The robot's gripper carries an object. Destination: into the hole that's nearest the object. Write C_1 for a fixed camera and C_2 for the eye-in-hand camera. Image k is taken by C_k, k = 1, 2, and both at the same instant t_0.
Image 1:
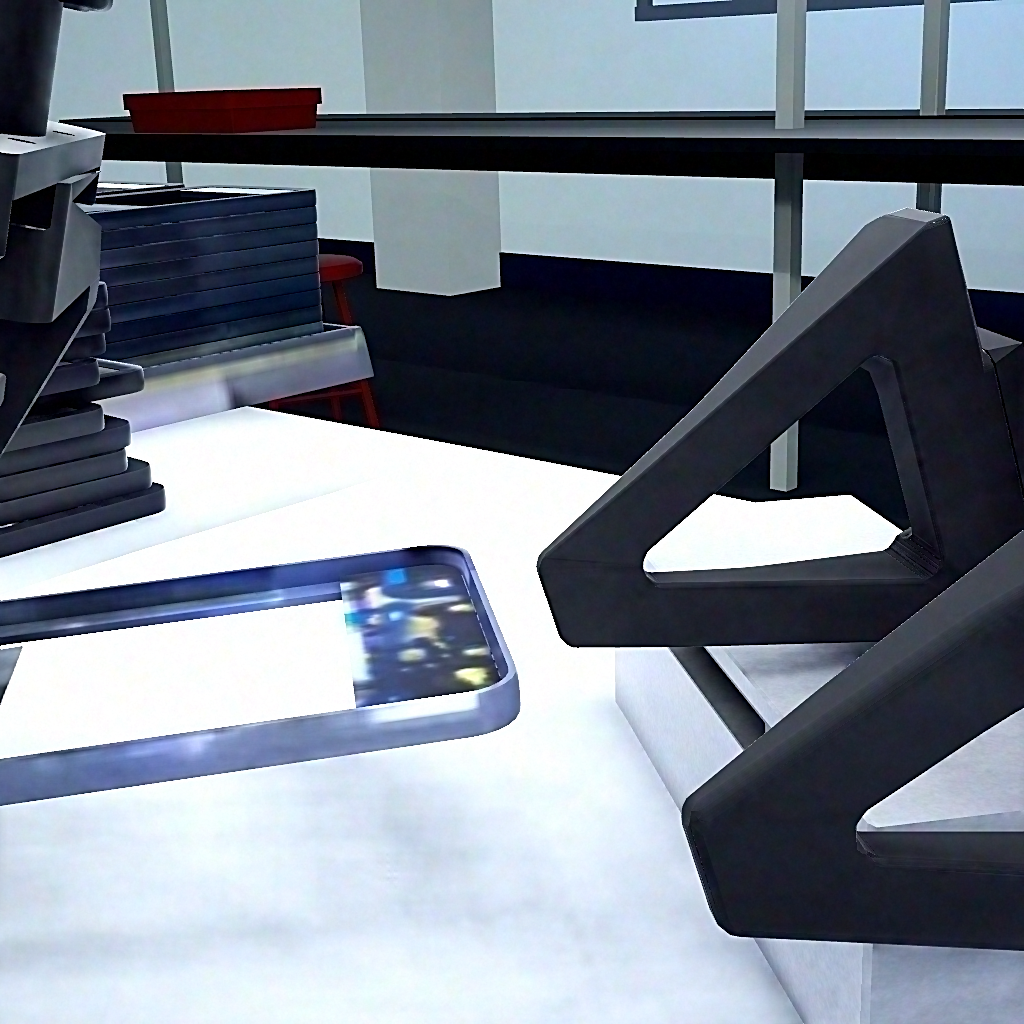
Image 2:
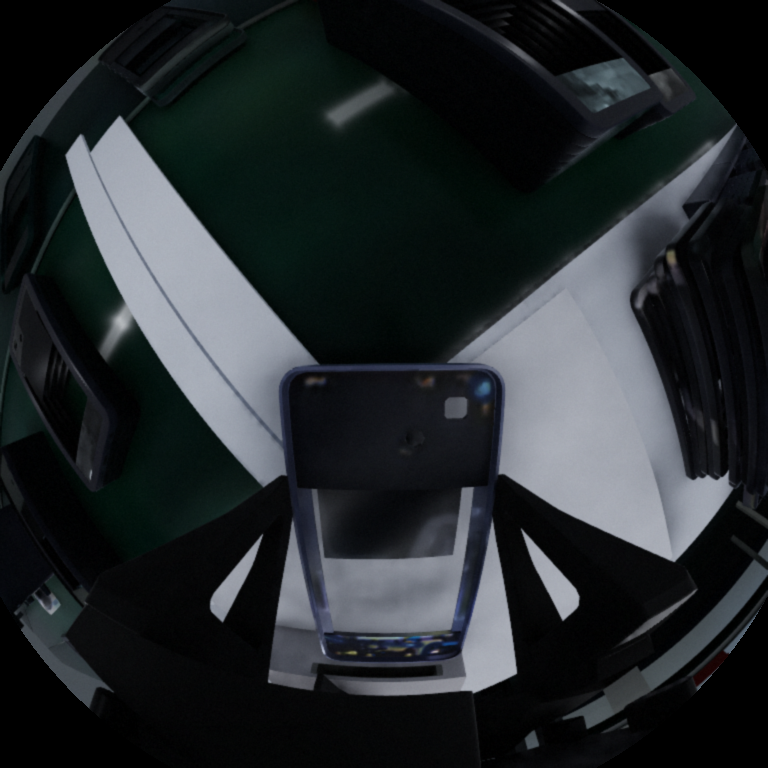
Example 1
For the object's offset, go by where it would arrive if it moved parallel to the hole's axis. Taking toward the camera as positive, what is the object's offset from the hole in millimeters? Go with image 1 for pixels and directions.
-8.5 mm
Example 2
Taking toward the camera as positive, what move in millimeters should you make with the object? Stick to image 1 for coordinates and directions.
8.5 mm
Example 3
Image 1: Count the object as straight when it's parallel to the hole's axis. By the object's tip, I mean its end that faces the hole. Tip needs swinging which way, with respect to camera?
Away from the camera.
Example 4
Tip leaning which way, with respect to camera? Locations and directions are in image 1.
Toward the camera.
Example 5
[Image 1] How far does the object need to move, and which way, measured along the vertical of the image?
8.7 mm toward the bottom
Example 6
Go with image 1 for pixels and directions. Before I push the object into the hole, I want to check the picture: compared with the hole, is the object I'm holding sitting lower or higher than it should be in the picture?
higher
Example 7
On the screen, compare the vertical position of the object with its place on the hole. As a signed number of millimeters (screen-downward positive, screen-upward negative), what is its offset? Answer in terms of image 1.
-8.7 mm
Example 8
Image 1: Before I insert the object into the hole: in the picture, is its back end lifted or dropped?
Dropped
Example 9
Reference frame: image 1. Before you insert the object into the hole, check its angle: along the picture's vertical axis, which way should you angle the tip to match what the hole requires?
Down
